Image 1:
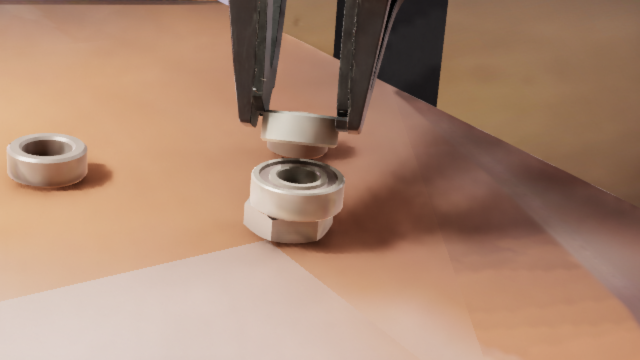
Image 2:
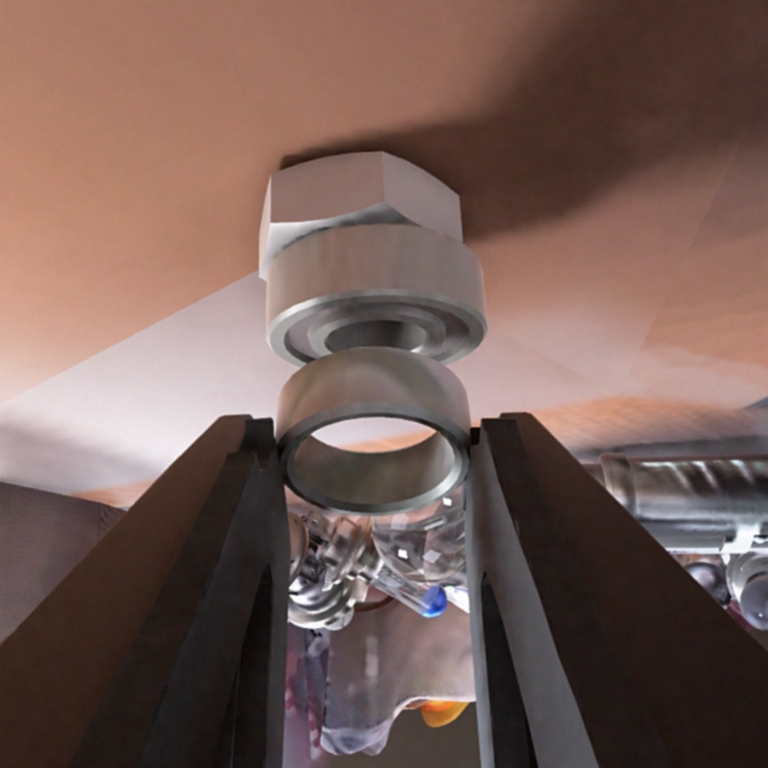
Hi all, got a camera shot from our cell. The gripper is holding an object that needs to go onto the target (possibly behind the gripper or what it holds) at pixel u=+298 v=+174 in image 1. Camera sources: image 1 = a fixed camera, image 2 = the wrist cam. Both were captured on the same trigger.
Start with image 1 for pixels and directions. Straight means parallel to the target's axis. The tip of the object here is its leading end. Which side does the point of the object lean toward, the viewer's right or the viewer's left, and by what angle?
The viewer's left, 2°
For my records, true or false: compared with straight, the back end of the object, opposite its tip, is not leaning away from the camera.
False
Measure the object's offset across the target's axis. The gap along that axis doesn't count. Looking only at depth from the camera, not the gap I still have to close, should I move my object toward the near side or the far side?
Toward the near side.
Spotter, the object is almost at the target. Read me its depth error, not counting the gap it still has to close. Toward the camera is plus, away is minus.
-1.4 mm
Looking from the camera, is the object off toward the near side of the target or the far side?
Far side
